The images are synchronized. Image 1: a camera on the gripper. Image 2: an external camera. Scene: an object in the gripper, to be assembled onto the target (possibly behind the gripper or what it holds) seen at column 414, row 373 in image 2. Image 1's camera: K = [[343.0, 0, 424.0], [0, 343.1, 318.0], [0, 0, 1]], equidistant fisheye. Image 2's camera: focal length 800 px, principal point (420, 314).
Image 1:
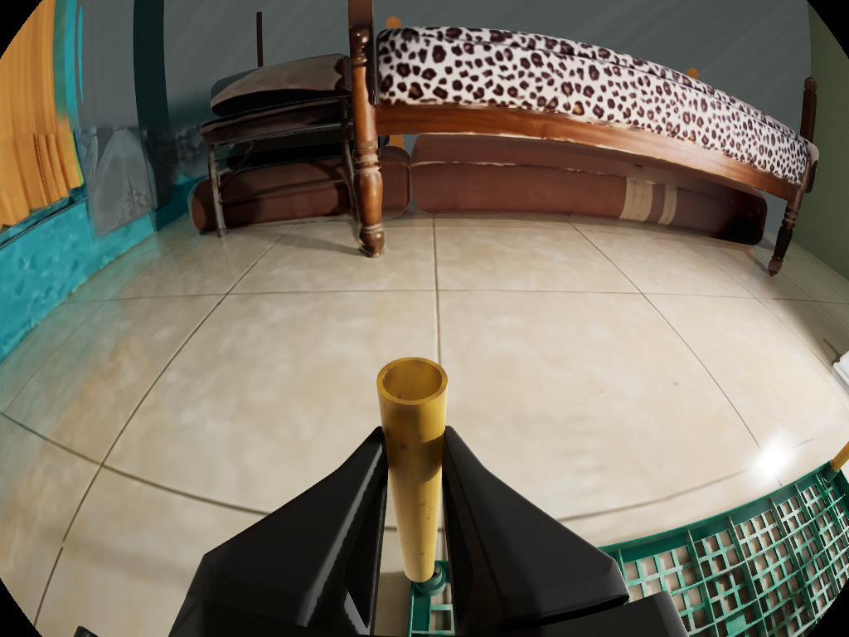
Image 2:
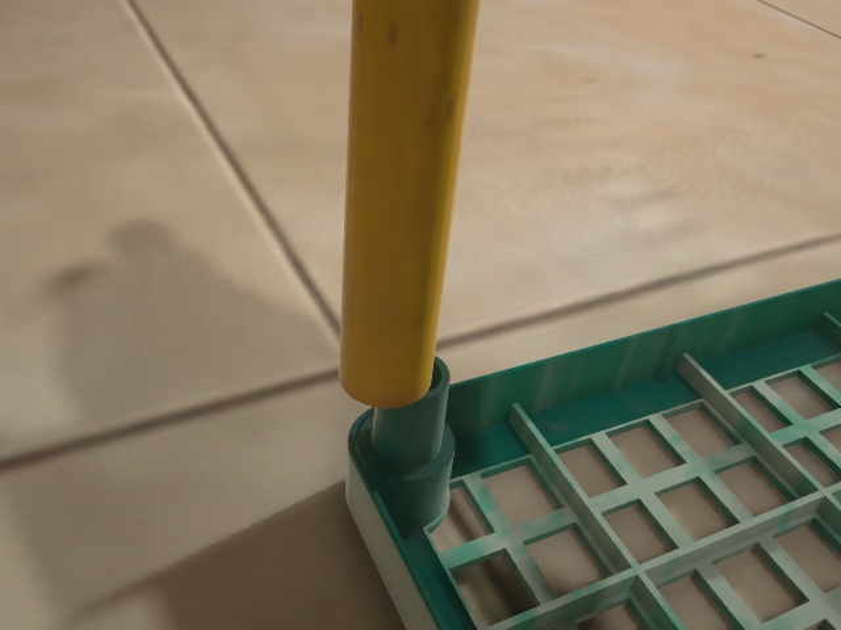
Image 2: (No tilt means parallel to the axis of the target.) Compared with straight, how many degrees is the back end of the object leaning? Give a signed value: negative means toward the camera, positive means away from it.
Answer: +1.9°
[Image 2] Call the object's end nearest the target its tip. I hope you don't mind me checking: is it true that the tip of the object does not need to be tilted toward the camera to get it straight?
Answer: Yes
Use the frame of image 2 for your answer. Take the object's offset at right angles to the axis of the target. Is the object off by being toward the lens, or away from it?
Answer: Toward the lens, 4 mm.
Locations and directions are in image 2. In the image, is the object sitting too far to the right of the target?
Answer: No
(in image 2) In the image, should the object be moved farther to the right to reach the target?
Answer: Yes
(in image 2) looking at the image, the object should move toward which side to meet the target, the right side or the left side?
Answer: the right side
